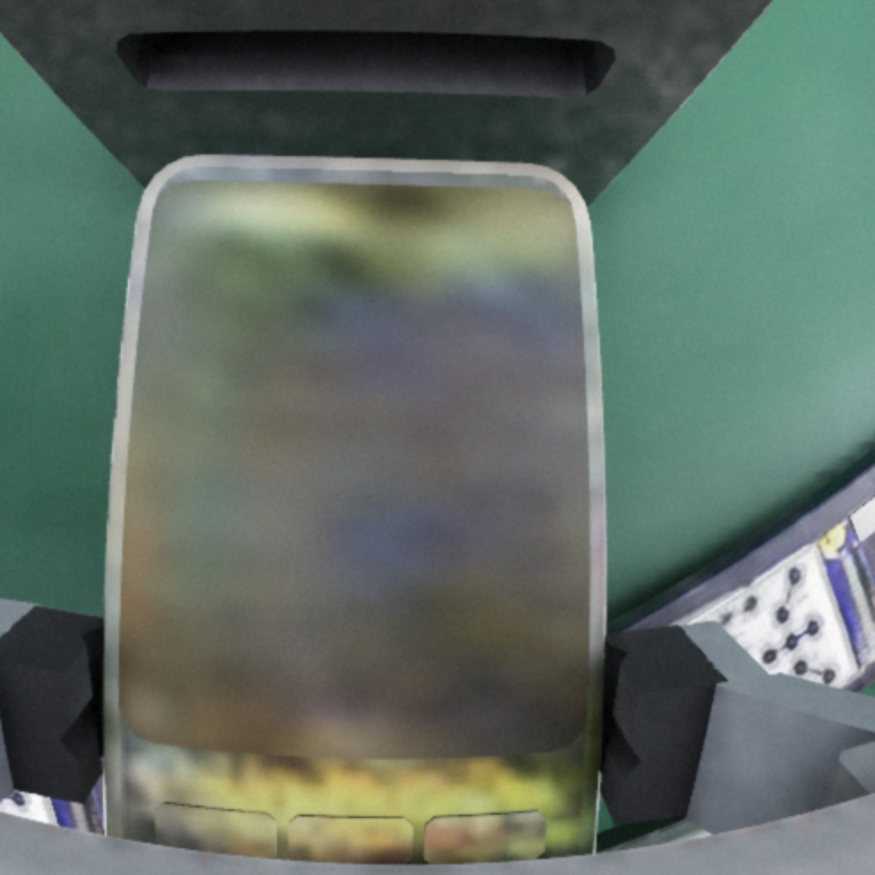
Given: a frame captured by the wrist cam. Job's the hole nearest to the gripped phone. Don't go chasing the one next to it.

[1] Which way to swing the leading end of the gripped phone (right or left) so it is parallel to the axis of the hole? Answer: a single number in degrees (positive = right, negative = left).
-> 0
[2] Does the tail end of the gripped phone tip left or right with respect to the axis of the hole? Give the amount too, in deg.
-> 0°
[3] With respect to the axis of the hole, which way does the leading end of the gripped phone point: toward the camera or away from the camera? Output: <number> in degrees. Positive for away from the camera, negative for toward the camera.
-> 6
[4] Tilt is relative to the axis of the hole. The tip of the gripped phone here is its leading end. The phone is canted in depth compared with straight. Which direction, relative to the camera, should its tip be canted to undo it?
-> Toward the camera
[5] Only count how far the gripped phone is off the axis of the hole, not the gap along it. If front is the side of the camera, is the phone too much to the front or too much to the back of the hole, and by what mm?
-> Too much to the back, 11.4 mm.
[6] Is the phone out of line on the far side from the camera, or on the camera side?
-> On the far side from the camera, 11.4 mm.
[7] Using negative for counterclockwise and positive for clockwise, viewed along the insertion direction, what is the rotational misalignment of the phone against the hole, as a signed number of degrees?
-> +2°
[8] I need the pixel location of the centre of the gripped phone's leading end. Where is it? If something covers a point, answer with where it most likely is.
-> (365, 170)
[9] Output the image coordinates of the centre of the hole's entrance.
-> (364, 63)
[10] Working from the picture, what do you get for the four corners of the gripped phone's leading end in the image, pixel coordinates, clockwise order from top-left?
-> (166, 146), (564, 157), (544, 192), (184, 183)
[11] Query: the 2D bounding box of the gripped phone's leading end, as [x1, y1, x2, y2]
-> [166, 146, 564, 192]
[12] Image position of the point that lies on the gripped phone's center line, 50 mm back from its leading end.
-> (355, 576)
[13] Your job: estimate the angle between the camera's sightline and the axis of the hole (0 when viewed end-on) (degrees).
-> 63°
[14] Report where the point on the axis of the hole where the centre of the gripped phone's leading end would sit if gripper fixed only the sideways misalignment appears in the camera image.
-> (361, 137)
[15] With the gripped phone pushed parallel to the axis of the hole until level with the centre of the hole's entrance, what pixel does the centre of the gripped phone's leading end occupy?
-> (367, 102)
